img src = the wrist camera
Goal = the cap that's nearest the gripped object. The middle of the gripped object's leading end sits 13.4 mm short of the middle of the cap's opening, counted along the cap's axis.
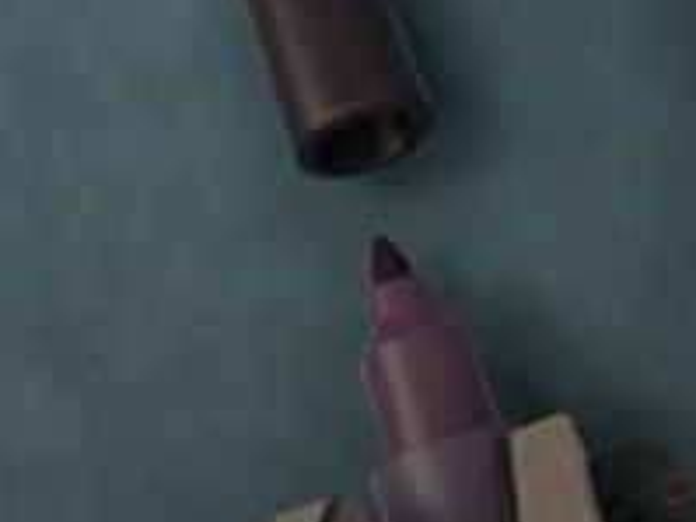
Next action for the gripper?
Swing the gripped object's back end 3.2 degrees to the right and 2.2 degrees away from the viewer, pivoting on its leading end. Move the gripped object 2.5 mm to the right and 3.4 mm away from the viewer. Then guide it straight in.
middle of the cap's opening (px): (366, 141)
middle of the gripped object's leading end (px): (379, 238)
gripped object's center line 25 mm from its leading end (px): (447, 450)
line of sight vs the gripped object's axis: 66.2 degrees
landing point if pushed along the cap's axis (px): (341, 136)
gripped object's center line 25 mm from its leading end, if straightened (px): (461, 447)
